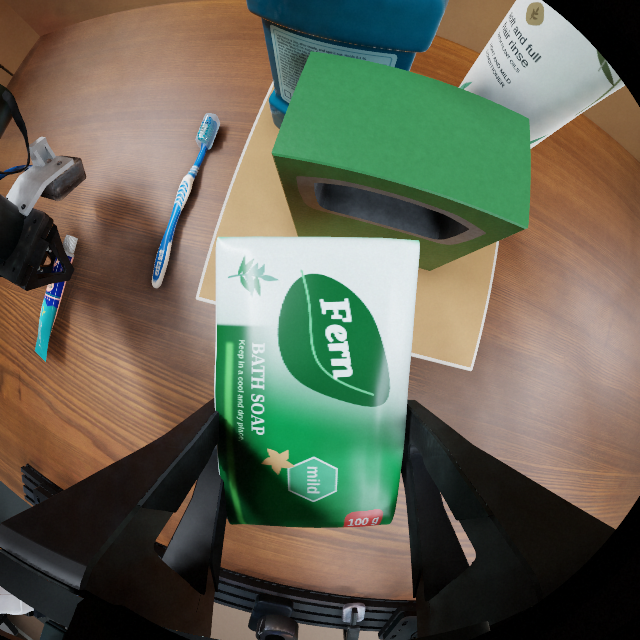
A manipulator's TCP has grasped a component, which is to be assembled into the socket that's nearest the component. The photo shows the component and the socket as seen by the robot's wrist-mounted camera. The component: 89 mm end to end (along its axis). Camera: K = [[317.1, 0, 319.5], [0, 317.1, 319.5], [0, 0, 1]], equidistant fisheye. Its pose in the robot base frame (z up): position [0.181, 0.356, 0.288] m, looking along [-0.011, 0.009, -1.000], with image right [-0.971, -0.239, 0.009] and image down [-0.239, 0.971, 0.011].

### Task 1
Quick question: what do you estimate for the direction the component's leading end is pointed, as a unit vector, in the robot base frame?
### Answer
[0.22, -0.97, 0.02]

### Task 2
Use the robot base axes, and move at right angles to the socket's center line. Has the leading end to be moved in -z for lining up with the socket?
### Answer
yes

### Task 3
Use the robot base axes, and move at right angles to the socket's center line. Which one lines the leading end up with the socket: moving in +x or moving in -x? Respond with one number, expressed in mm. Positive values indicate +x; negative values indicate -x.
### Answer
-21.5

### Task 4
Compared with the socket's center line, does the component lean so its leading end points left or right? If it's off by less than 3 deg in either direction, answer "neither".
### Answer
left

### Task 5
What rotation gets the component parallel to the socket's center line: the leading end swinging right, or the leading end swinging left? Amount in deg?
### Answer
right, 13 deg

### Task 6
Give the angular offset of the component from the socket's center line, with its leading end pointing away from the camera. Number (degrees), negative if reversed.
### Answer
-2

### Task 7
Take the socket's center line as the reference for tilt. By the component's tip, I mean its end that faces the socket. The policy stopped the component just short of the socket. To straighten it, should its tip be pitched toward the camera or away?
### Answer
Its tip should be pitched away from the camera.

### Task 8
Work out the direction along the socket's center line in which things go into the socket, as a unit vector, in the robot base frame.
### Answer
[0.00, -1.00, 0.00]

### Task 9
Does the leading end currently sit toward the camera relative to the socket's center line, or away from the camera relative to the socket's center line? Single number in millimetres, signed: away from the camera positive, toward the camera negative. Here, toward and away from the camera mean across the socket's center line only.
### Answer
-19.8

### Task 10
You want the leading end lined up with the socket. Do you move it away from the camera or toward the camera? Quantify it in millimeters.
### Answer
away, 19.8 mm
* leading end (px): (319, 240)
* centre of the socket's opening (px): (389, 213)
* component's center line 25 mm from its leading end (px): (317, 325)
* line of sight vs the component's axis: 77 deg
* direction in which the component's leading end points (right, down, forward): [0.02, -1.00, -0.03]
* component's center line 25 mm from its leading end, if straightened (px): (298, 323)
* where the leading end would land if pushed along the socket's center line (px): (335, 177)
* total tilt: 13 deg
